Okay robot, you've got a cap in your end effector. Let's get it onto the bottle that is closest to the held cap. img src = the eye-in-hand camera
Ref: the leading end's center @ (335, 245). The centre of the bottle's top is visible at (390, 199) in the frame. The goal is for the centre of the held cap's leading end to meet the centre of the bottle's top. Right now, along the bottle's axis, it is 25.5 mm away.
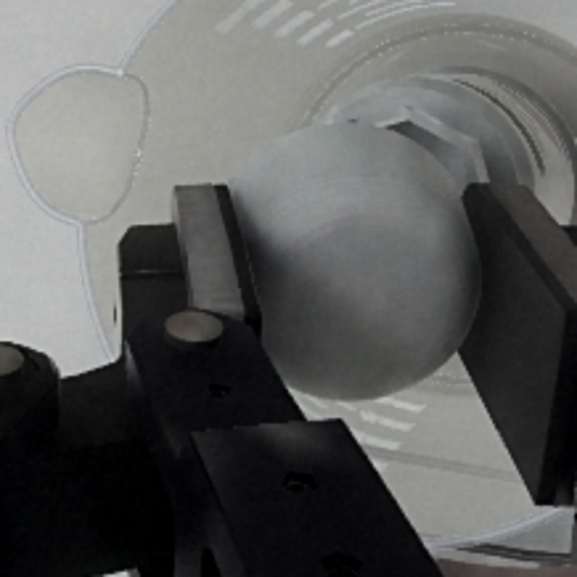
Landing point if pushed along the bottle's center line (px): (375, 234)
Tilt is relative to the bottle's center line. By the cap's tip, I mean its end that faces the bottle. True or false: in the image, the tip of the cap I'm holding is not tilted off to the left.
False
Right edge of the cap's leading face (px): (467, 228)
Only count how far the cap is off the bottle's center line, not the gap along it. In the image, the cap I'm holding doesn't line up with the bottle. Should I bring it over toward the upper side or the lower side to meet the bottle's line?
upper
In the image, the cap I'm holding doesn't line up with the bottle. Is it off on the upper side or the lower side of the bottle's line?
lower
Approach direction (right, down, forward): [0.40, -0.01, 0.92]
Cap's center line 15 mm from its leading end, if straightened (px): (307, 254)
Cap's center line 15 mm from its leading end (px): (359, 299)
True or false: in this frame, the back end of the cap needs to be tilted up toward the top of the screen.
True
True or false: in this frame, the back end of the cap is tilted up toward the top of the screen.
False
